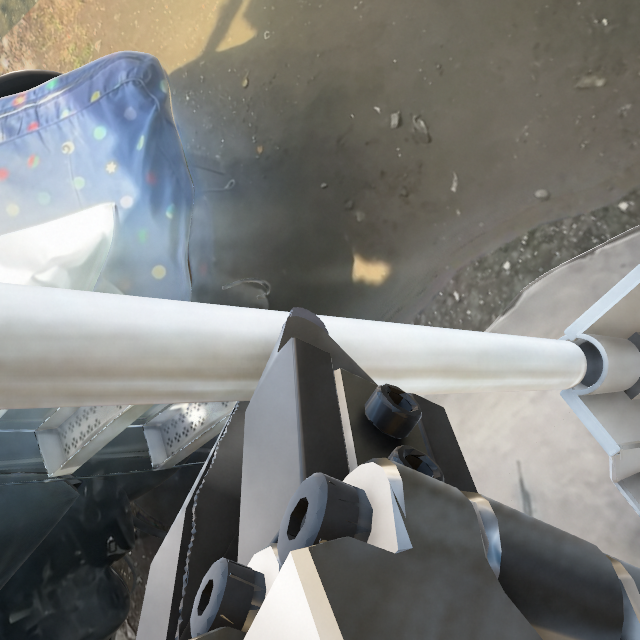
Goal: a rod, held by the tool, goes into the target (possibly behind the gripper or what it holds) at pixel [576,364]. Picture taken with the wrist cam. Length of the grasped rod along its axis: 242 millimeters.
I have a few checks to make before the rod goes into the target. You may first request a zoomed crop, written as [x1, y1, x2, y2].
[440, 270, 640, 470]
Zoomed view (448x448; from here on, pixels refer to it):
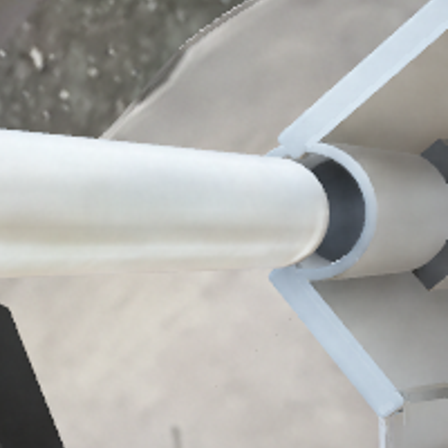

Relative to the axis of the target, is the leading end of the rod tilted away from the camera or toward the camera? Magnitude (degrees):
Away, 0.7°

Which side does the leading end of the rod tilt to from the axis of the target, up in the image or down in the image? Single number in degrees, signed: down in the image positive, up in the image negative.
1.0

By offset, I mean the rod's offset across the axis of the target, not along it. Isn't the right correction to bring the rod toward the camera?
Yes
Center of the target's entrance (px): (305, 210)
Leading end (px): (274, 212)
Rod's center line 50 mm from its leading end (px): (86, 206)
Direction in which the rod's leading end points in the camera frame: [0.65, 0.06, 0.75]
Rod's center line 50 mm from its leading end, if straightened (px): (82, 214)
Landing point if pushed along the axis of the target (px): (289, 212)
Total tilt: 1.2°
